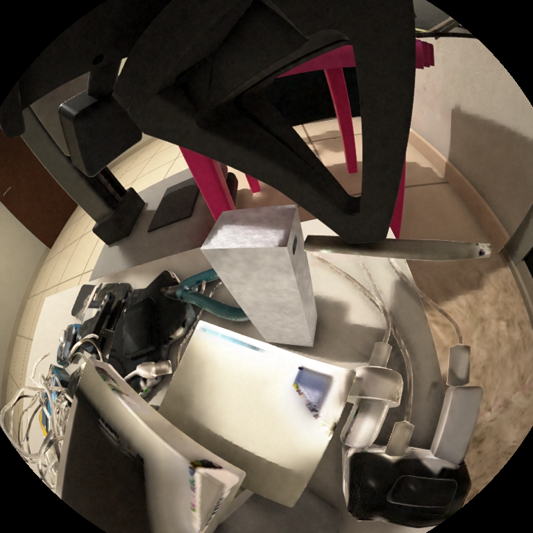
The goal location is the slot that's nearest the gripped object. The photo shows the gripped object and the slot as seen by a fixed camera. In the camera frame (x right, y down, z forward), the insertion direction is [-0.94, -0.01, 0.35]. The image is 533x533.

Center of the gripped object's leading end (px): (303, 242)
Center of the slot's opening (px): (294, 244)
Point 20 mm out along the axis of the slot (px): (348, 244)
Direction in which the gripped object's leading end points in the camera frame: [-0.91, -0.05, 0.42]
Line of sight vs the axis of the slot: 77°
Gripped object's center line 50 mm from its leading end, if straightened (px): (431, 244)
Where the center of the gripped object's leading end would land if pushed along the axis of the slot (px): (295, 243)
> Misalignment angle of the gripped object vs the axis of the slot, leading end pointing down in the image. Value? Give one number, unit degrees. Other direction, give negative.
-1
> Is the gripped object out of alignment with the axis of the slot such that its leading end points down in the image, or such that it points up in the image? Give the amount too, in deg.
Up, 1°
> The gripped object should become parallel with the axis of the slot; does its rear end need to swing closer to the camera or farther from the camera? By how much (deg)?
Farther, 4°
